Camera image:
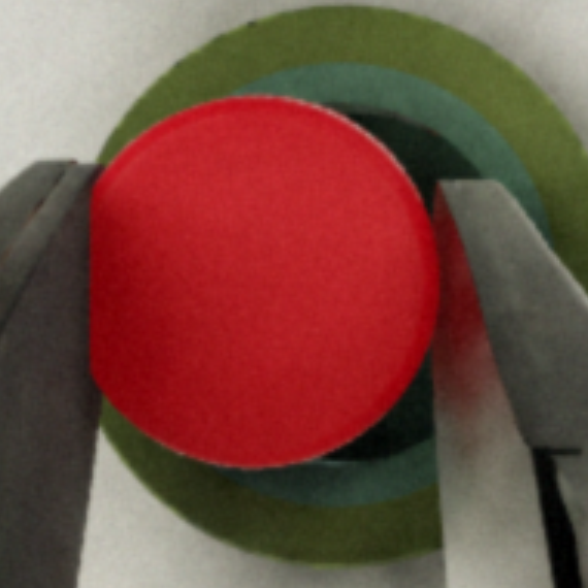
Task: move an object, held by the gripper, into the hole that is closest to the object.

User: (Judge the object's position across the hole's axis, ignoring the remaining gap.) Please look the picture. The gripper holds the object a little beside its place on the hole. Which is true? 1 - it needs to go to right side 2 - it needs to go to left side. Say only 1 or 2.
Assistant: 1
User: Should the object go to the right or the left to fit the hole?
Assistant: It should go to the right.
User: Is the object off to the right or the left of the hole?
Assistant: It's off to the left.
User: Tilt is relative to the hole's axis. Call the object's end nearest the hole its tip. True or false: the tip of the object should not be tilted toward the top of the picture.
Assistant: True
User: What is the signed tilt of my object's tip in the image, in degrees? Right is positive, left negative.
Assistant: -10°
